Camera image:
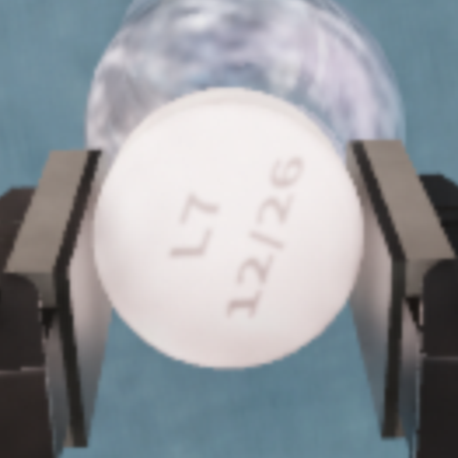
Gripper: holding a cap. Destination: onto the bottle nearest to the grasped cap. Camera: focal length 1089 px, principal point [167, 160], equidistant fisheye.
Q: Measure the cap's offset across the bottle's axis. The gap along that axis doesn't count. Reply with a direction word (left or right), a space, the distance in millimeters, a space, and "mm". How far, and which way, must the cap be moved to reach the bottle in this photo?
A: right 5.7 mm

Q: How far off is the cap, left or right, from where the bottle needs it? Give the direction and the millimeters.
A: 5.7 mm left

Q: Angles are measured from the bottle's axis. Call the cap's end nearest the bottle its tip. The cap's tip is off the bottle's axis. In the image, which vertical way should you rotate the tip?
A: Up
